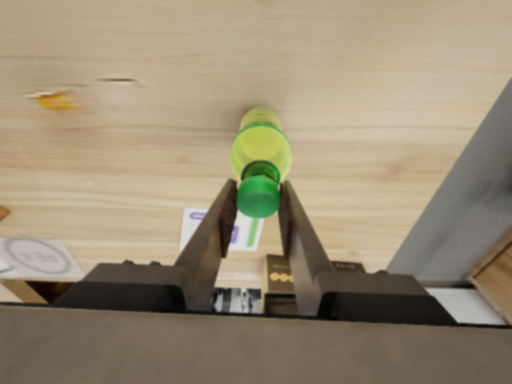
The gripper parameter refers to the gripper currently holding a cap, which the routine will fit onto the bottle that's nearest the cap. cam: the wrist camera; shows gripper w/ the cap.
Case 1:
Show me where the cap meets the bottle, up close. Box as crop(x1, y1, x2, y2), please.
crop(200, 150, 300, 250)
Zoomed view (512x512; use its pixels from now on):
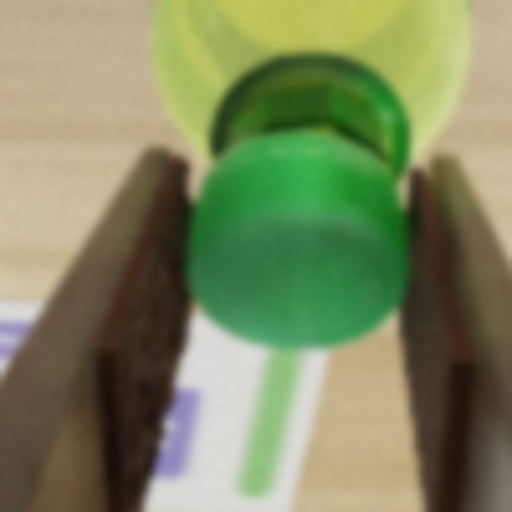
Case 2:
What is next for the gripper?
Swing the cap's rear end 13° closer to the camera, pivoting on its leading end. Shift the cap 1.6 mm right. Then push it straight on.
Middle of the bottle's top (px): (310, 190)
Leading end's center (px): (298, 208)
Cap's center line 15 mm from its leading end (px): (296, 289)
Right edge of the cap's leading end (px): (401, 209)
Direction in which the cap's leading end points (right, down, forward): [0.03, -0.71, 0.70]
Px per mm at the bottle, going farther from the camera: 5.8
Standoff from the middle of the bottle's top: 5.5 mm
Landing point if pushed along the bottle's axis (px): (299, 189)
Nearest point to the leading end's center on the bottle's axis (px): (310, 209)
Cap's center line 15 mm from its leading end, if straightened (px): (297, 269)
